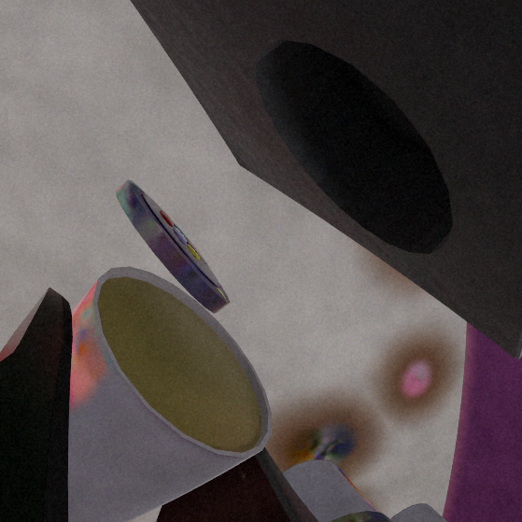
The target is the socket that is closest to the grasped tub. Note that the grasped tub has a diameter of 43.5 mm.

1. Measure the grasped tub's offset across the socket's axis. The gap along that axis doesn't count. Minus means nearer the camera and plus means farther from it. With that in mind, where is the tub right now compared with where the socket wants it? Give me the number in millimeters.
+4 mm
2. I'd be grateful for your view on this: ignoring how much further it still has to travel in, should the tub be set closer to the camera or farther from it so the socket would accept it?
closer
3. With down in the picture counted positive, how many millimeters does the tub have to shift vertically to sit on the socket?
-9 mm
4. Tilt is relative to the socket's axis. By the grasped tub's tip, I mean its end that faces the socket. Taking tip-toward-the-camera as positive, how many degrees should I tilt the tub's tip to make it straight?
-17 degrees
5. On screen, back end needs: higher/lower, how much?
Higher, 2°
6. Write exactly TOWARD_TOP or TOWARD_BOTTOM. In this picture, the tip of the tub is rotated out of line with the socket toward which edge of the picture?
TOWARD_TOP
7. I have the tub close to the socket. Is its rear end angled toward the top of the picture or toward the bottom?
Bottom
